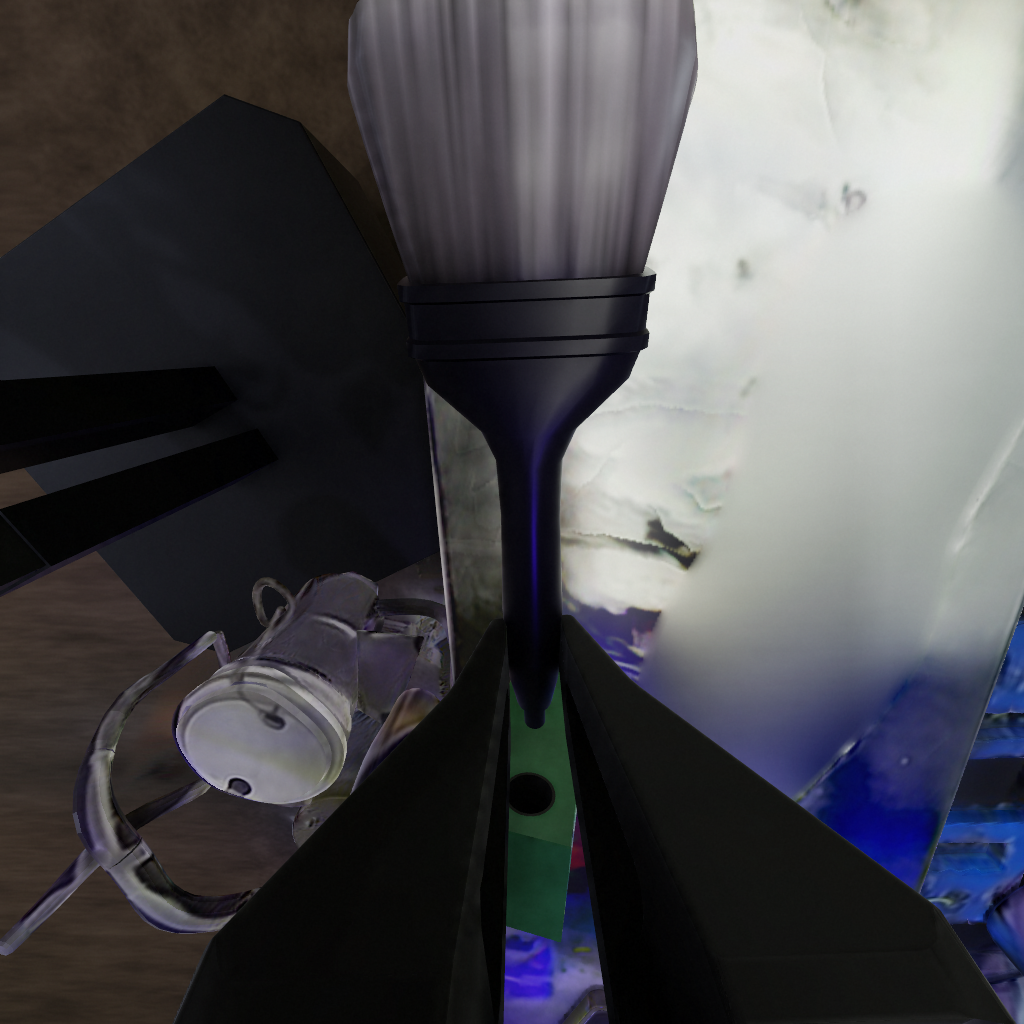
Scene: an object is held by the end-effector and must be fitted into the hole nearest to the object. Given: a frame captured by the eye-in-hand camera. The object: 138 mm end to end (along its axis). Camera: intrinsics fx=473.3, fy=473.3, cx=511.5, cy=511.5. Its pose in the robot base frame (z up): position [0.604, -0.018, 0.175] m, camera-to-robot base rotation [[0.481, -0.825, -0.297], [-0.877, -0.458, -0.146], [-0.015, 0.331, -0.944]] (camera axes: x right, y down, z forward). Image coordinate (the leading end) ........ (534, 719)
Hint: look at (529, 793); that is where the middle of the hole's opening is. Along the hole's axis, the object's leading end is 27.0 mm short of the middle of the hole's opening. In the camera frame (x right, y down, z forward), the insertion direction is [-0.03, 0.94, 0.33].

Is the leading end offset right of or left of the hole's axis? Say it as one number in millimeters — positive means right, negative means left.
0.2

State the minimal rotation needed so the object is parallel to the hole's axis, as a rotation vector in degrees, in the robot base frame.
[-7, 14, -4]

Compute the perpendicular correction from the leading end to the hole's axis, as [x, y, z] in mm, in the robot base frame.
[-0.1, 0.2, -0.2]

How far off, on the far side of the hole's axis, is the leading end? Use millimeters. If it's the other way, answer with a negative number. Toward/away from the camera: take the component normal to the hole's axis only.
-0.2

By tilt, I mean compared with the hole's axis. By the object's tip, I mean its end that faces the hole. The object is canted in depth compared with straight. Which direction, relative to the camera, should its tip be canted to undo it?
Toward the camera

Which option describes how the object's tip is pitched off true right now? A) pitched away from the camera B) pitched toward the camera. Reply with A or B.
A
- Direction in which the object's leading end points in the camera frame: [0.04, 0.82, 0.58]
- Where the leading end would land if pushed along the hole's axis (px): (530, 794)
